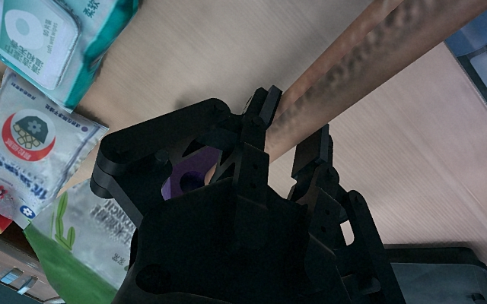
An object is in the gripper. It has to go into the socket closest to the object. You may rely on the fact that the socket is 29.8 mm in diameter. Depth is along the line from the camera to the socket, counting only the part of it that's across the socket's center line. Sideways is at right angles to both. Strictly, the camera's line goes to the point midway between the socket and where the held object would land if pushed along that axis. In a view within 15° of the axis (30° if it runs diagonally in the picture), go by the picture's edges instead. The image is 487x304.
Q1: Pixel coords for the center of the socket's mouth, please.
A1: (195, 184)
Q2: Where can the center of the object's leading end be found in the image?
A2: (218, 182)
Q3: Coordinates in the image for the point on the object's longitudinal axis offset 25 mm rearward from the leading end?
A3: (228, 173)
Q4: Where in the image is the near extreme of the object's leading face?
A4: (209, 193)
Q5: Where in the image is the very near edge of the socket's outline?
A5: (186, 195)
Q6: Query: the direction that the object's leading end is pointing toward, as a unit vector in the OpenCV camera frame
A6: [-0.43, 0.39, 0.81]
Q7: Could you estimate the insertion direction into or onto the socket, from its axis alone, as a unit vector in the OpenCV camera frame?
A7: [-0.45, 0.54, 0.71]
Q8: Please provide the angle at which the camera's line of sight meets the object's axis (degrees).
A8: 28
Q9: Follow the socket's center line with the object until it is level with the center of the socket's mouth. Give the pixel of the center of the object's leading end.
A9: (215, 186)
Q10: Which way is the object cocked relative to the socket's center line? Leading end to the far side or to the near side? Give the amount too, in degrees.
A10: 9° to the far side
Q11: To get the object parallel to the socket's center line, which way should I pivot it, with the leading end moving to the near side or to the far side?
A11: near side
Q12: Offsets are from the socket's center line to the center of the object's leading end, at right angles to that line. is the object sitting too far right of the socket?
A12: yes
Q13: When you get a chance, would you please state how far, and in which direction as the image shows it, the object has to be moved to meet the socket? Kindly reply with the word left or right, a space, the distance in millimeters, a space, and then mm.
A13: left 15.6 mm
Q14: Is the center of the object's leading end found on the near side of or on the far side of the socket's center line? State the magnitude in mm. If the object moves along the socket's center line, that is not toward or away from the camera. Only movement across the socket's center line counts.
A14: 12.3 mm to the far side
